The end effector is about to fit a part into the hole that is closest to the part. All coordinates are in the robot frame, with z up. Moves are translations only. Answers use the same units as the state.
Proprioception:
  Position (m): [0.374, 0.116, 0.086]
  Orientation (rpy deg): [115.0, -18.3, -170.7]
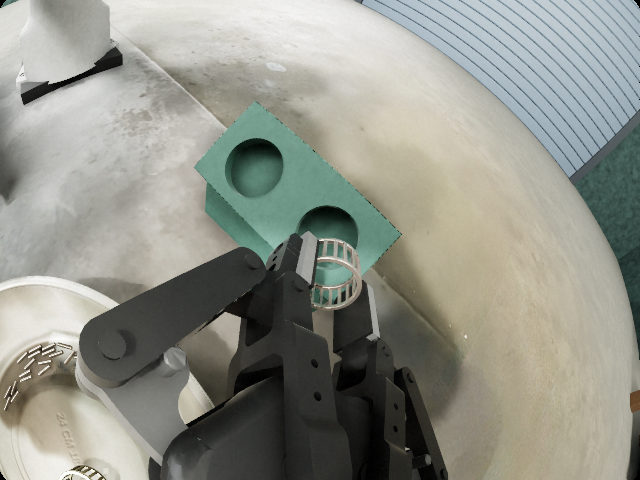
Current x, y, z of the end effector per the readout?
[0.374, 0.116, 0.086]
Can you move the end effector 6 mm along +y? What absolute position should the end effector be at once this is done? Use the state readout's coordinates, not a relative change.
[0.374, 0.122, 0.086]
